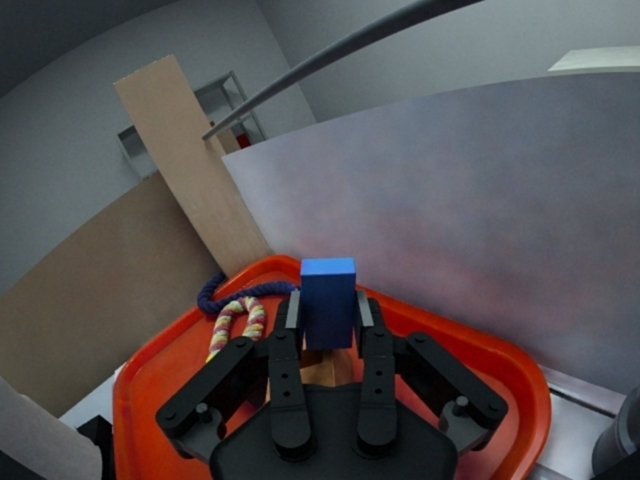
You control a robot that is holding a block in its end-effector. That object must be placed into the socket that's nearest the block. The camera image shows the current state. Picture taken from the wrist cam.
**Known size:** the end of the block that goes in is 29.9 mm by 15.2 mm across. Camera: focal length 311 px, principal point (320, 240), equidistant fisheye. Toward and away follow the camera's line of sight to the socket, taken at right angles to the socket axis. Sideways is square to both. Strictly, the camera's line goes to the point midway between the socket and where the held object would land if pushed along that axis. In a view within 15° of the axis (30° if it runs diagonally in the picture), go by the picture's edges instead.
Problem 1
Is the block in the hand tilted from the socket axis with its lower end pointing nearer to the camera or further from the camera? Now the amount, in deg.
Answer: Further, 12°
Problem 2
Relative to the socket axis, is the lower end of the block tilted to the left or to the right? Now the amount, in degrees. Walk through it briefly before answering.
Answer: Lower end at (329, 341)
50 mm back along its center line: (327, 280)
If it were straight, that would be at (293, 285)
The difference has a component of 29.1 px to the right
At about 1.77 px/mm, that's 29.1 / 1.77 = 16.4 mm
Its back end leans asin(16.4 / 50) = 19° that way, so its lower end points to the left
Final answer: Left, 19°
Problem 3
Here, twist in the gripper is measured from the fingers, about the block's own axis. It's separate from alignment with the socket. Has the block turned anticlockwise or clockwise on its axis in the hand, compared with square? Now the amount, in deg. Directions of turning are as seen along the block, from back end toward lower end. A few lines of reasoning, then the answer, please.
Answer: Across its lower end, its midline runs from (306, 341) to (351, 340)
Square in the fingers, that would run from (306, 341) to (351, 340)
So it's rolled about 0°
Final answer: 0°
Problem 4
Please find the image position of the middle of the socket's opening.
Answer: (301, 359)
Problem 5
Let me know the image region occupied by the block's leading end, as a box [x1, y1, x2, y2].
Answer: [306, 332, 352, 350]
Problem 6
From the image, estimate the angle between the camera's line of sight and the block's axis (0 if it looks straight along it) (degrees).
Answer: 42°
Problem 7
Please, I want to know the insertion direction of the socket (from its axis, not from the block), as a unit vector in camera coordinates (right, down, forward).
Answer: [0.42, 0.81, 0.42]
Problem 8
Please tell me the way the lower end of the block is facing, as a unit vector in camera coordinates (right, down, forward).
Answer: [0.04, 0.87, 0.49]
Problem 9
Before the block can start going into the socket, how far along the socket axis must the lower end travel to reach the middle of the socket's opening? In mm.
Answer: 5.9 mm
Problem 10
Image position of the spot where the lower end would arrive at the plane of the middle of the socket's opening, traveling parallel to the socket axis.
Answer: (332, 346)
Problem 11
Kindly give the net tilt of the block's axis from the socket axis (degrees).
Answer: 22°
